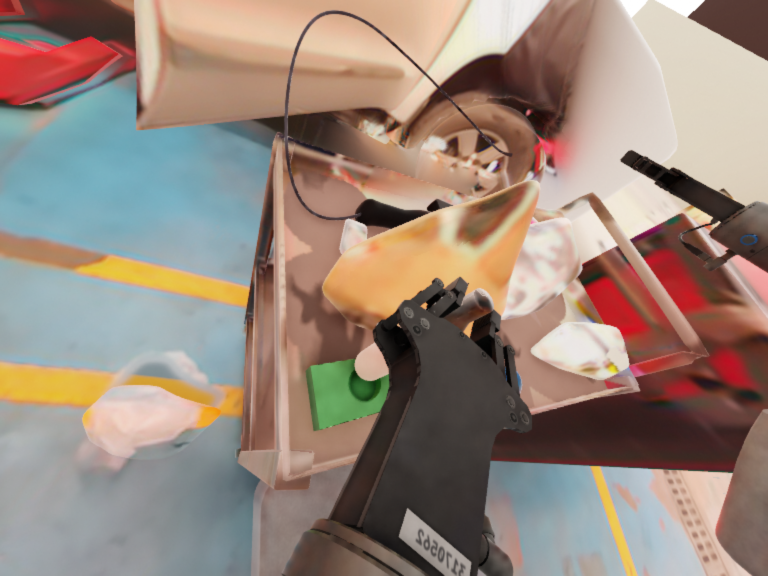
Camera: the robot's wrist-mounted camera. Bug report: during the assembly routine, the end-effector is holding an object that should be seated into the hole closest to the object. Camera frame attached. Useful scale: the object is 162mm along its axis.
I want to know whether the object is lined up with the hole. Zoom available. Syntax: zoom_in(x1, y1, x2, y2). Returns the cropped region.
zoom_in(320, 300, 420, 400)
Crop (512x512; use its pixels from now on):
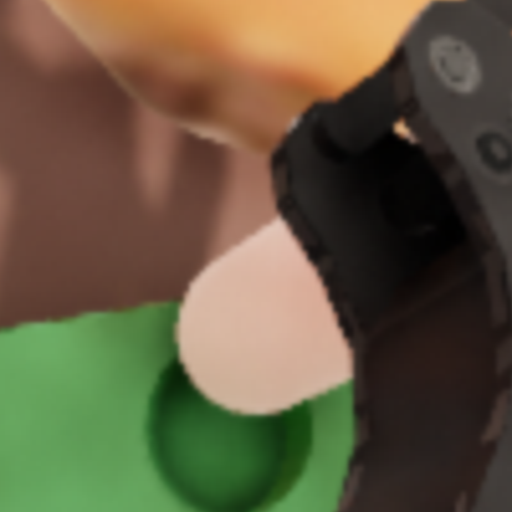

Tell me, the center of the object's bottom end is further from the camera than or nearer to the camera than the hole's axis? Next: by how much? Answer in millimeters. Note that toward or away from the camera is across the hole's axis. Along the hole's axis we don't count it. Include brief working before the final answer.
Leading end at [246, 336], hole at [231, 425]
Gap along the axis ≈ 1.3 mm
Pushed straight in, it lands at [244, 337]
Its miss has a component of 49.0 px further from the camera
Scale that way ≈ 4.36 px/mm
Offset = 49.0 / 4.36 = 11.2 mm
Answer: Further, 11.2 mm

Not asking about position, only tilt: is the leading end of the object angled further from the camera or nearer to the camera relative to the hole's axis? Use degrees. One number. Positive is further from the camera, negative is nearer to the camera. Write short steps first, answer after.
If it were straight, the object would be seen about 28° from end-on
It's seen about 32° from end-on
Its rear end leans 32 - 28 = 4° further from the camera, so its leading end points nearer to the camera
Answer: -4

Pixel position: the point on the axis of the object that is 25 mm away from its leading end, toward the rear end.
[306, 302]

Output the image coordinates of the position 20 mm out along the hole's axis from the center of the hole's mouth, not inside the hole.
[272, 405]

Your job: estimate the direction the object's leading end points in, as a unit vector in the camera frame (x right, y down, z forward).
[-0.52, 0.47, 0.71]
